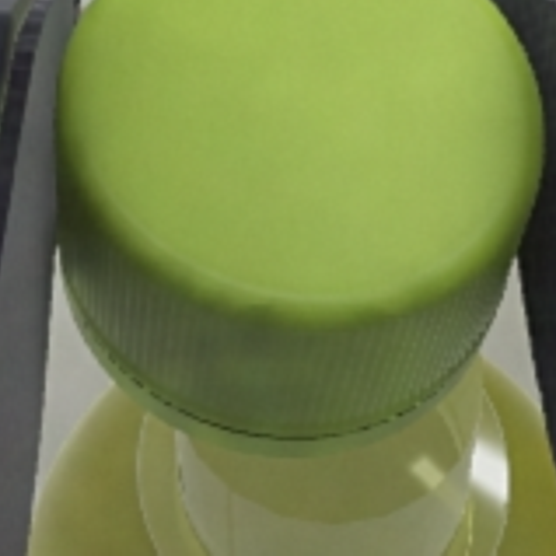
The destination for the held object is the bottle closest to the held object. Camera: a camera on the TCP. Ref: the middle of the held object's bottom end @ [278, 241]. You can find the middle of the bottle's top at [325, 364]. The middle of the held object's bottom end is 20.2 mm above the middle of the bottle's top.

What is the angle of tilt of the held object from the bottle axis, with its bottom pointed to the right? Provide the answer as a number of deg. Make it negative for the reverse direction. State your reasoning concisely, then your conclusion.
Bottom at [278, 241]
10 mm back along its center line: [289, 160]
If it were straight, that would be at [276, 154]
The difference has a component of 13.6 px to the right
At about 16.08 px/mm, that's 13.6 / 16.08 = 0.8 mm
Its top leans asin(0.8 / 10) = 5° that way, so its bottom points to the left
Answer: -5
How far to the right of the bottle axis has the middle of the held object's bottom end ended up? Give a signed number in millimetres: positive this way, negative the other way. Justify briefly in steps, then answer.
Bottom at [278, 241], bottle at [325, 364]
Gap along the axis ≈ 20.2 mm
Pushed straight on, it lands at [280, 383]
Its miss has a component of 44.9 px to the left
Scale that way ≈ 13.05 px/mm
Offset = 44.9 / 13.05 = 3.4 mm
Answer: -3.4
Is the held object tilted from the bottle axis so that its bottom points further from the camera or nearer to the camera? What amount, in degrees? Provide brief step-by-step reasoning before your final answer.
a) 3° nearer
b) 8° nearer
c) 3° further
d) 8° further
If it were straight, the held object would be seen about 32° from end-on
It's seen about 29° from end-on
Its top leans 32 - 29 = 3° nearer to the camera, so its bottom points further from the camera
Answer: c
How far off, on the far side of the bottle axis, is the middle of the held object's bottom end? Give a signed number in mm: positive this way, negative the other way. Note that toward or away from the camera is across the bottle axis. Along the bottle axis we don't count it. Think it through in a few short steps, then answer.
Bottom at [278, 241], bottle at [325, 364]
Gap along the axis ≈ 20.2 mm
Pushed straight on, it lands at [280, 383]
Its miss has a component of 20.5 px nearer to the camera
Scale that way ≈ 12.29 px/mm
Offset = 20.5 / 12.29 = 1.7 mm
Answer: -1.7
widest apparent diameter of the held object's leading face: 441 px
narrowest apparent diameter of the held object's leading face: 393 px
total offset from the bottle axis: 3.8 mm
